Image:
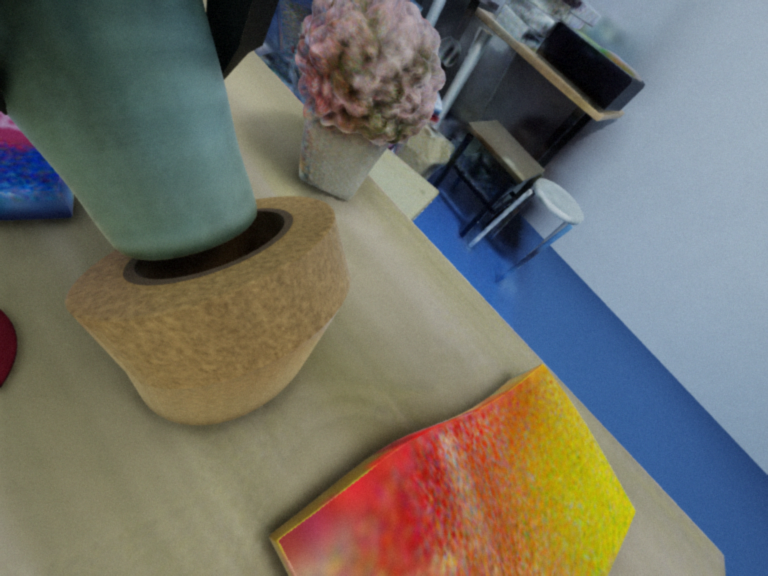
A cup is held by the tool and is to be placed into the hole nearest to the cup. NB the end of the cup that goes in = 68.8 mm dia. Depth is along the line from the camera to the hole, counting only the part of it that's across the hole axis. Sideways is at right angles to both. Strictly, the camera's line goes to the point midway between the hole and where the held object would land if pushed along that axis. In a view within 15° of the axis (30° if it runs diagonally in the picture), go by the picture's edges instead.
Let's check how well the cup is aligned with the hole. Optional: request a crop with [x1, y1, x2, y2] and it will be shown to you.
[20, 0, 400, 380]
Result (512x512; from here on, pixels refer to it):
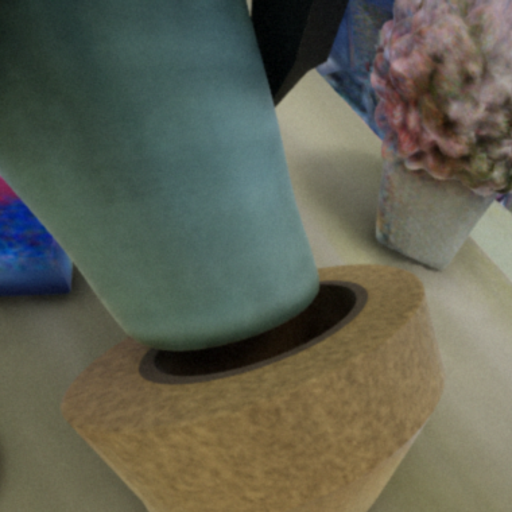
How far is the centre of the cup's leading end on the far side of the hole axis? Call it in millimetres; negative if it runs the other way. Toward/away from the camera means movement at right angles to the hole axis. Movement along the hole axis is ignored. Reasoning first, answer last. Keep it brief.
Leading end at x=235, y=310, hole at x=262, y=322
Gap along the axis ≈ 2.7 mm
Pushed straight in, it lands at x=239, y=317
Its miss has a component of 12.9 px away from the camera
Scale that way ≈ 0.82 px/mm
Offset = 12.9 / 0.82 = 15.7 mm
Final answer: +15.7
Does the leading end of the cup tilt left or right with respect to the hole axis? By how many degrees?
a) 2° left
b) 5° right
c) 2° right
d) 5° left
a
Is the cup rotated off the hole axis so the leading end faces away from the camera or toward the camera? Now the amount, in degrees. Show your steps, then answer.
If it were straight, the cup would be seen about 75° from end-on
It's seen about 71° from end-on
Its tail end leans 75 - 71 = 4° toward the camera, so its leading end points away from the camera
Final answer: away, 4°
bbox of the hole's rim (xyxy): [154, 284, 356, 376]
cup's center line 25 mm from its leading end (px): x=203, y=245
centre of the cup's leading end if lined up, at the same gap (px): x=258, y=315
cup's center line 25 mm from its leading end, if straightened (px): x=200, y=245
